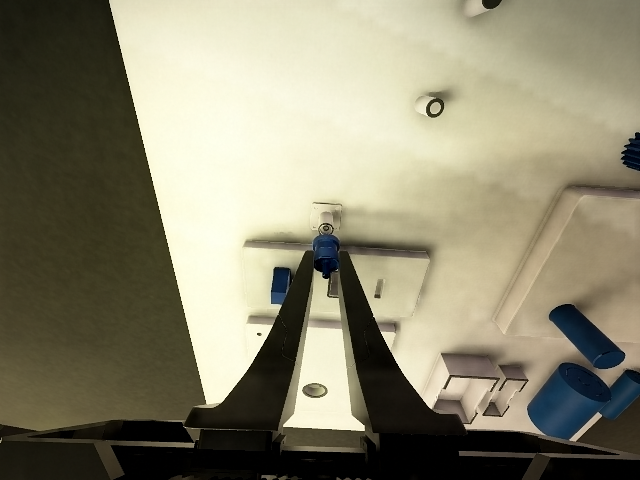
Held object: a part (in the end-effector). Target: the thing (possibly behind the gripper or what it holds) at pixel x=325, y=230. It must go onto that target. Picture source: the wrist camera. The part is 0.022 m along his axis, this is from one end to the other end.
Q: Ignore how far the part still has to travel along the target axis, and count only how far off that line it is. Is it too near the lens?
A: No

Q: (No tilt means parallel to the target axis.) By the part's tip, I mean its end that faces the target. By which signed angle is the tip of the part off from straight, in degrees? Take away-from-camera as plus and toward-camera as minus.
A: -16°

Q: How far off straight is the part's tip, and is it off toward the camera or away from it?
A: 16°, toward the camera

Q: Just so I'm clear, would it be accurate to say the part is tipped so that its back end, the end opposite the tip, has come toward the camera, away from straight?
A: No
